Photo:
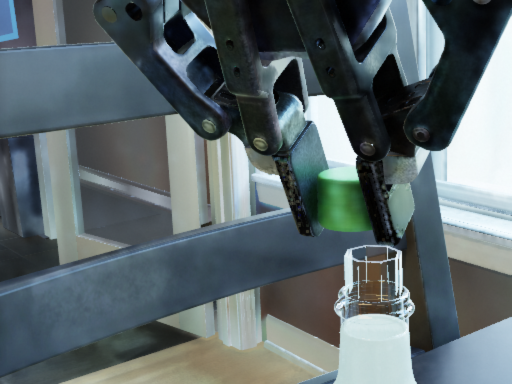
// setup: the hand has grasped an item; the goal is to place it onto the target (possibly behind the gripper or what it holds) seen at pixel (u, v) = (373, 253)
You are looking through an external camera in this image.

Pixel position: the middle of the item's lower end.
(354, 221)

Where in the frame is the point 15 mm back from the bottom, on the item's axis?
(352, 180)

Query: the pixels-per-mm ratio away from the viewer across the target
0.9

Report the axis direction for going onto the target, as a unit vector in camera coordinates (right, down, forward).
[0.05, 0.97, 0.23]

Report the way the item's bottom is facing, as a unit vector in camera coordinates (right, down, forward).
[0.06, 0.97, 0.23]

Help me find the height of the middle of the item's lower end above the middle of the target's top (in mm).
10.2 mm

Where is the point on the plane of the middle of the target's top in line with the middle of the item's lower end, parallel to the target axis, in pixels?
(354, 249)

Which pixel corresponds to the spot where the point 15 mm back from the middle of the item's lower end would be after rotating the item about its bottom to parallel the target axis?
(353, 180)

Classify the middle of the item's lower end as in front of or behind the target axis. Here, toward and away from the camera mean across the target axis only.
Behind

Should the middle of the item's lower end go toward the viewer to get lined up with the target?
Yes

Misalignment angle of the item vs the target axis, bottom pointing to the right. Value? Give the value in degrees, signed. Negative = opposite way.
1

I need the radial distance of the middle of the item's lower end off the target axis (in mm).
8.1 mm
